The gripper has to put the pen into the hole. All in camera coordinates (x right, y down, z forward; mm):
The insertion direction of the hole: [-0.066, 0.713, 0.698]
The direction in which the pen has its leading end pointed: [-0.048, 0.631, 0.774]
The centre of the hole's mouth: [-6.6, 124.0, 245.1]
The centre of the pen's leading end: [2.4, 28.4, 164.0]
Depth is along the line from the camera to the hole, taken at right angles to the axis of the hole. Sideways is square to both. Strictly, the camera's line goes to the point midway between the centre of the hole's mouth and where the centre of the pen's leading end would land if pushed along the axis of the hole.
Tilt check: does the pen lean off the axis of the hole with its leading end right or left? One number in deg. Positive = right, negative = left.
0
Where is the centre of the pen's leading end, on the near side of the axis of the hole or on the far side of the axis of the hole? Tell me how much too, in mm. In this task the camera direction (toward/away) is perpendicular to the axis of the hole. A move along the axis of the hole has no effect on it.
far side, 9 mm
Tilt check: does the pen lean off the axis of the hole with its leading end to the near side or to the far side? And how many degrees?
far side, 6 deg
